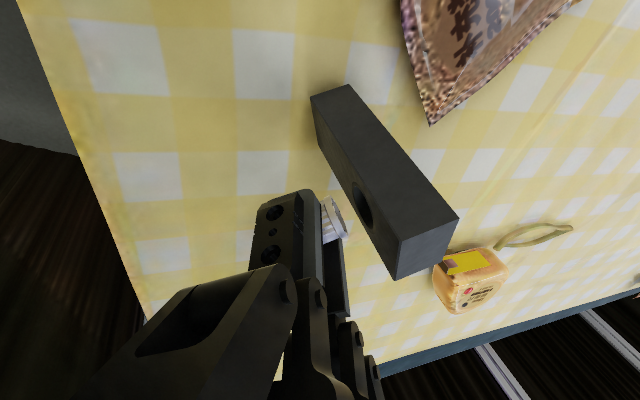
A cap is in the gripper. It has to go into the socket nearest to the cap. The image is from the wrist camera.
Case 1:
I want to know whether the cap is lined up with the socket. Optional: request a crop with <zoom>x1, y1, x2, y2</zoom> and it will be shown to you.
<zoom>310, 150, 410, 250</zoom>
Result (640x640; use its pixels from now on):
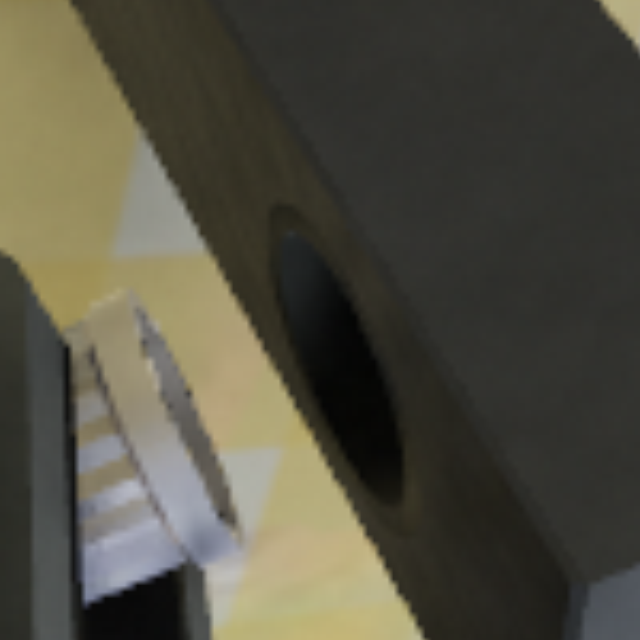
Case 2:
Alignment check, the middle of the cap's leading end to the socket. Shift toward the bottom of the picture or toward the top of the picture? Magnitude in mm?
0.6 mm down
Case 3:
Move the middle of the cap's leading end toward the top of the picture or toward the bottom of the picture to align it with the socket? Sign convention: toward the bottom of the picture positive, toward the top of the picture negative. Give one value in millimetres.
+0.6
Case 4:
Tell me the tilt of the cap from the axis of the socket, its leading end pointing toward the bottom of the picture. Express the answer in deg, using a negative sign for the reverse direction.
-3
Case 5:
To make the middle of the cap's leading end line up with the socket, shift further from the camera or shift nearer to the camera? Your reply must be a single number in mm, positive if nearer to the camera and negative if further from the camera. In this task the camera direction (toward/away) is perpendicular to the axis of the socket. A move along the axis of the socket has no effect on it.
-1.8
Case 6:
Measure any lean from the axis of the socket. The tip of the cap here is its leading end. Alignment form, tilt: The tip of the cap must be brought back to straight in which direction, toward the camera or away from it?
The tip must be brought back 15° away from the camera.
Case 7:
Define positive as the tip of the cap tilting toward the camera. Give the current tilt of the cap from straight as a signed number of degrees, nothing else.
15
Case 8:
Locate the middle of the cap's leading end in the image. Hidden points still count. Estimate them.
[187, 417]
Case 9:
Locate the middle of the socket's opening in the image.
[339, 370]
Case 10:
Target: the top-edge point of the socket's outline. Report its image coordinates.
[286, 233]
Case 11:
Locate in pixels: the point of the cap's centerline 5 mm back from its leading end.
[111, 451]
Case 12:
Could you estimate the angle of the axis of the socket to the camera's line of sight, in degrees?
76
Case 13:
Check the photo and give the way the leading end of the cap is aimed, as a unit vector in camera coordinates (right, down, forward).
[0.90, -0.41, -0.14]
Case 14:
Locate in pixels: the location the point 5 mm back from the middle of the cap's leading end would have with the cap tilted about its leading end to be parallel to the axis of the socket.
[109, 447]
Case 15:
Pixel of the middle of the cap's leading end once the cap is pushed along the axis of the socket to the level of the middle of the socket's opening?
[342, 358]
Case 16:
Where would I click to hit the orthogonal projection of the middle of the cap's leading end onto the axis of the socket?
[186, 428]
